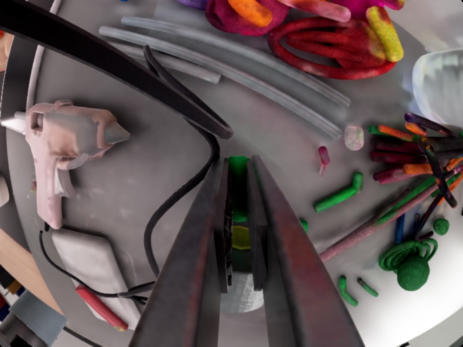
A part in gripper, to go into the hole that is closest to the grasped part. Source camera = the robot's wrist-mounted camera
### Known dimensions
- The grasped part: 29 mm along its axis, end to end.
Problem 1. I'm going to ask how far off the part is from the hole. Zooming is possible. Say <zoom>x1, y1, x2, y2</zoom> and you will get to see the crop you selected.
<zoom>160, 120, 310, 270</zoom>
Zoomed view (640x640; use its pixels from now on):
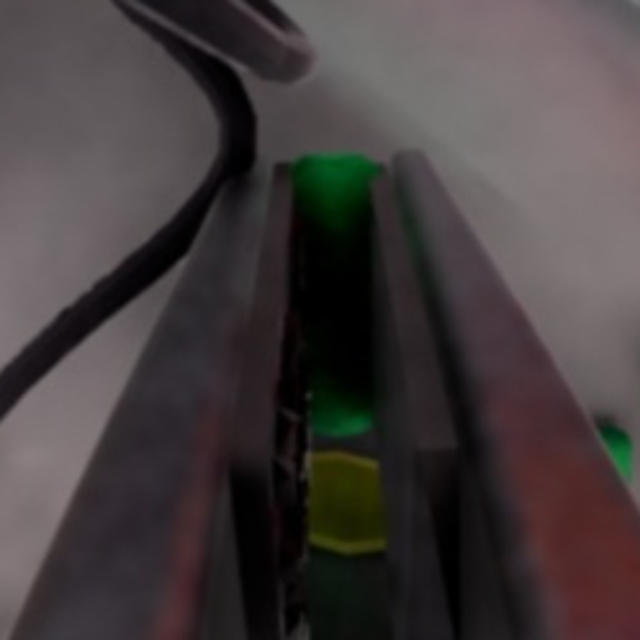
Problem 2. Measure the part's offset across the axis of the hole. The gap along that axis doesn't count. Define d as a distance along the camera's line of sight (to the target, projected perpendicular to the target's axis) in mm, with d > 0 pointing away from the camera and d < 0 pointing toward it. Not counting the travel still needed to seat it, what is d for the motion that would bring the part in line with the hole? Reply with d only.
2.5
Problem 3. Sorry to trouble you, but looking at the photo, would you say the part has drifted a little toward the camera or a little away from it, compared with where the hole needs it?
toward
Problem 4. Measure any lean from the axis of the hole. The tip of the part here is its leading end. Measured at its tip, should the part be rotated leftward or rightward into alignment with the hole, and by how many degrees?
Leftward, 10°
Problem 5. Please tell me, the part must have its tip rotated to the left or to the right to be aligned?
To the left.
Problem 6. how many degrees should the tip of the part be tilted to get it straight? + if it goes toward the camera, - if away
-6°
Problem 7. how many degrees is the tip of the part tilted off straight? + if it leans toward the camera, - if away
+6°
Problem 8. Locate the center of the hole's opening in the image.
[342, 498]
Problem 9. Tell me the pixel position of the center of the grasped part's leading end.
[338, 425]
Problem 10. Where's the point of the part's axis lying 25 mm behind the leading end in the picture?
[332, 191]
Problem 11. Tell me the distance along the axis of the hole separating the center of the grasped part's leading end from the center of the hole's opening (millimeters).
11.1 mm
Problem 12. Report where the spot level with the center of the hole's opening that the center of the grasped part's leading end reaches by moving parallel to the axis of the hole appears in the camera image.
[324, 508]
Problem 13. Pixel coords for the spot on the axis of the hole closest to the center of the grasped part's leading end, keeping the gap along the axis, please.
[357, 416]
